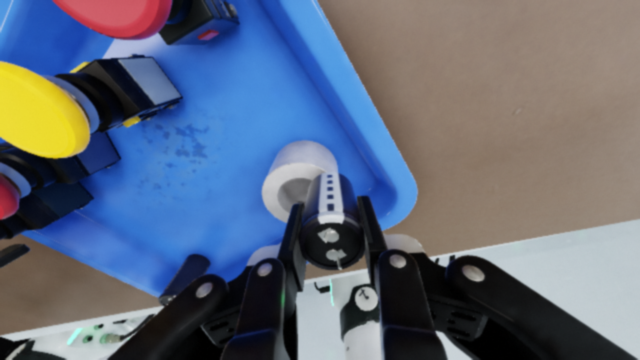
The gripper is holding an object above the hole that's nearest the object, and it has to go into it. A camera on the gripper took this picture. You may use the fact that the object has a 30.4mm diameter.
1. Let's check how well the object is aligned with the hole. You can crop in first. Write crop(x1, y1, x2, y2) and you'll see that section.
crop(240, 80, 440, 280)
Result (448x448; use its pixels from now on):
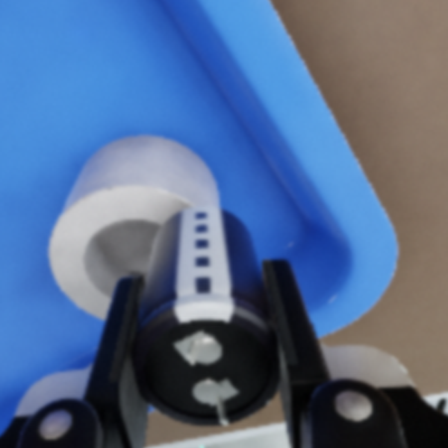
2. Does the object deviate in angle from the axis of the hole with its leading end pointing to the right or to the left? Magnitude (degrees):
2° right
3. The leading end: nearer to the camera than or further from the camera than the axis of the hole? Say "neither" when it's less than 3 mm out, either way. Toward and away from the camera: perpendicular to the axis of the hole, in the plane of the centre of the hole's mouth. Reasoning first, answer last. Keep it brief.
Leading end at [203, 251], hole at [137, 265]
Gap along the axis ≈ 8.3 mm
Pushed straight in, it lands at [202, 236]
Its miss has a component of 32.3 px nearer to the camera
Scale that way ≈ 2.49 px/mm
Offset = 32.3 / 2.49 = 13.0 mm
So: Nearer
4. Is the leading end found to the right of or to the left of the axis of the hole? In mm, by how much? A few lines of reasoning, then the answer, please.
Leading end at [203, 251], hole at [137, 265]
Gap along the axis ≈ 8.3 mm
Pushed straight in, it lands at [202, 236]
Its miss has a component of 63.0 px to the right
Scale that way ≈ 3.07 px/mm
Offset = 63.0 / 3.07 = 20.5 mm
So: 20.5 mm right
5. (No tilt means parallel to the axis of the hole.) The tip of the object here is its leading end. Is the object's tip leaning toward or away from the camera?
It's leaning away from the camera.
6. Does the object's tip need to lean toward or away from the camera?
It needs to lean toward the camera.
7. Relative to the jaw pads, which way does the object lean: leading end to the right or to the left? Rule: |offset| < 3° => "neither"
neither
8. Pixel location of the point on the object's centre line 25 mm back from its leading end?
[204, 296]
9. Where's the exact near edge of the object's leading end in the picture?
[207, 204]
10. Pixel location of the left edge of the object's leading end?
[153, 248]
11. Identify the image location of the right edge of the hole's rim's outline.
[191, 268]
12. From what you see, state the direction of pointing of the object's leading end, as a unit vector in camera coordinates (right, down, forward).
[0.04, -0.39, 0.92]
